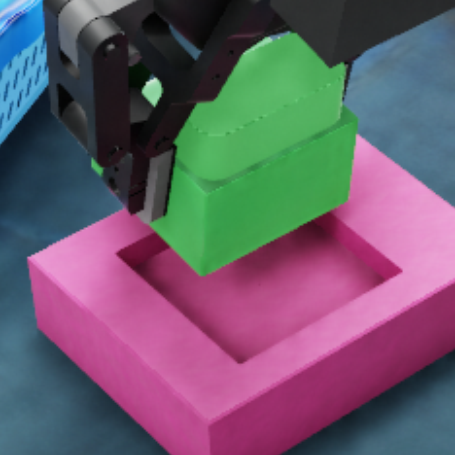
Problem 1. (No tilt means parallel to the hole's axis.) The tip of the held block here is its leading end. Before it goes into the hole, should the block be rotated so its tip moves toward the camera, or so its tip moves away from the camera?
It should be rotated so its tip moves toward the camera.

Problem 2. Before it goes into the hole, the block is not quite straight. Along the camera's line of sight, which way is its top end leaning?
Toward the camera

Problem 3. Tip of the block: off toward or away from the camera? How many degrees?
Away, 5°

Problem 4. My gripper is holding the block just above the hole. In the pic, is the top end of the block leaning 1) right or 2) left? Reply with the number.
1

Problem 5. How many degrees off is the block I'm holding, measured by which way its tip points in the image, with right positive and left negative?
-5°

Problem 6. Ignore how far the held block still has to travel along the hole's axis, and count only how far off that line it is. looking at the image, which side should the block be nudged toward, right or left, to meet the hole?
right

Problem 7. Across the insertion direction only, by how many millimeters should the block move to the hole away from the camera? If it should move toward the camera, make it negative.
-32 mm

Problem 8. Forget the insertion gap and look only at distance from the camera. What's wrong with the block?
Too far from the camera.

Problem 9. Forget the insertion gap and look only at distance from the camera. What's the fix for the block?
Move it toward the camera.
